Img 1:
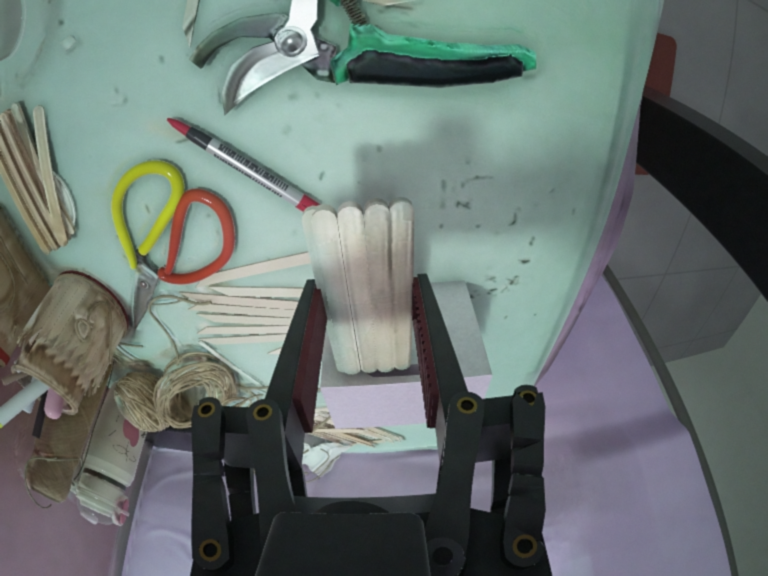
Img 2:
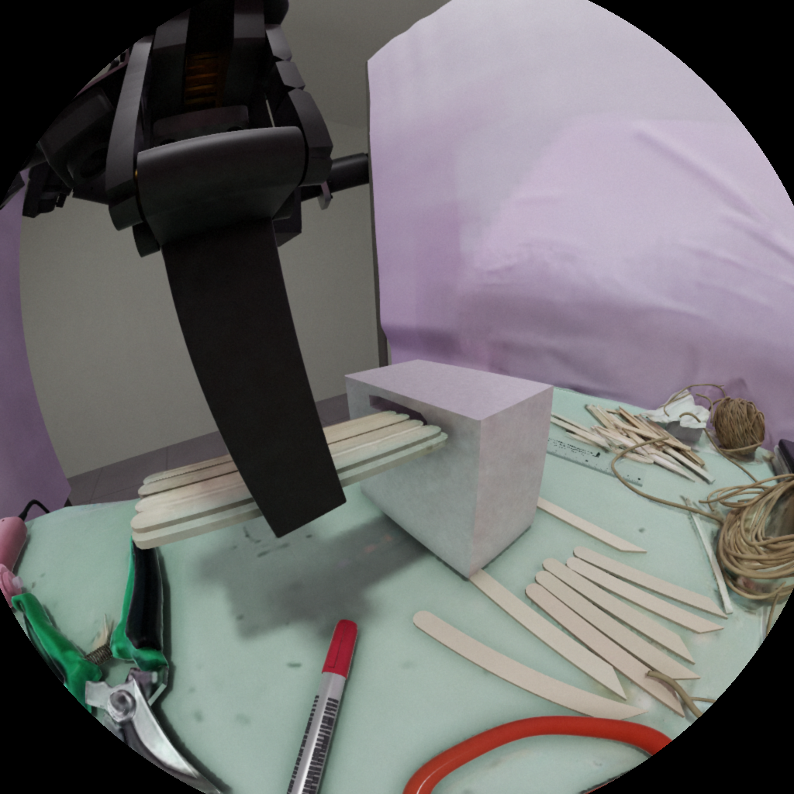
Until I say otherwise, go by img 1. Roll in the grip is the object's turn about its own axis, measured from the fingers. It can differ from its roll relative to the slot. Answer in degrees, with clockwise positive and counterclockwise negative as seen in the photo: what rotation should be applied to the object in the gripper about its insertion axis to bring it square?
+3°
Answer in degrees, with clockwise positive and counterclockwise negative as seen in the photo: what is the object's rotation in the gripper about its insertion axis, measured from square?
-3°
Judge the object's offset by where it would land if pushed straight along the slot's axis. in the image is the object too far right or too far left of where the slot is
too far left
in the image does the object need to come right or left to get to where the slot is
right
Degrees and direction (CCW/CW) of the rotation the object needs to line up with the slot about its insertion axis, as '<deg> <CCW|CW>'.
2 CW
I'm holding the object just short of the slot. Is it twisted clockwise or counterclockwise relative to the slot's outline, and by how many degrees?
Counterclockwise, 2 degrees.
